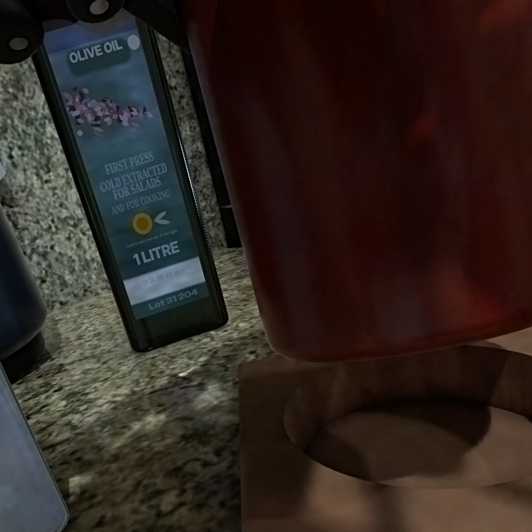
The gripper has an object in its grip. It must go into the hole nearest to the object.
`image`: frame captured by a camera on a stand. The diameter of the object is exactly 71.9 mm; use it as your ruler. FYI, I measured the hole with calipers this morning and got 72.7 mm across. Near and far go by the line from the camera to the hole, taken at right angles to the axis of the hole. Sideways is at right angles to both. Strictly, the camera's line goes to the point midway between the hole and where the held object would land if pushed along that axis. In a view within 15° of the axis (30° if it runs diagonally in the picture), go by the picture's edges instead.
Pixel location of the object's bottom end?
(412, 322)

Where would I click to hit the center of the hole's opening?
(418, 400)

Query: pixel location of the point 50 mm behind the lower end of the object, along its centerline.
(370, 118)

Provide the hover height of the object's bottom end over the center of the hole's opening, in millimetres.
23.4 mm

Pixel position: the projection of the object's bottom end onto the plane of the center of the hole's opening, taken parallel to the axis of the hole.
(421, 402)

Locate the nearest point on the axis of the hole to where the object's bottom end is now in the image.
(409, 320)

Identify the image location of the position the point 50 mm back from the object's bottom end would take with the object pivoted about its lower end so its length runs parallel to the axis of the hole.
(389, 106)

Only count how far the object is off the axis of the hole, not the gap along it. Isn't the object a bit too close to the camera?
Yes

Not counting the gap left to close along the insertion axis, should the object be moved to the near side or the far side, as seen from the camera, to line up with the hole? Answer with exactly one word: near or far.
far

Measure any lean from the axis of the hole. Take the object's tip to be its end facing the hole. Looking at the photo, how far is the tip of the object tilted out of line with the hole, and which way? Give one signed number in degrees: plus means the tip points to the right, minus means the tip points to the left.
5°

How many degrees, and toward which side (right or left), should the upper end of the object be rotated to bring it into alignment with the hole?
5° to the right

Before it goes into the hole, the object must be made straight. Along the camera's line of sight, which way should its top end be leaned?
Toward the camera

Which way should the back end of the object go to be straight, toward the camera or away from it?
Toward the camera, by 10°.

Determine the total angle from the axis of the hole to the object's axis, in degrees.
11 deg
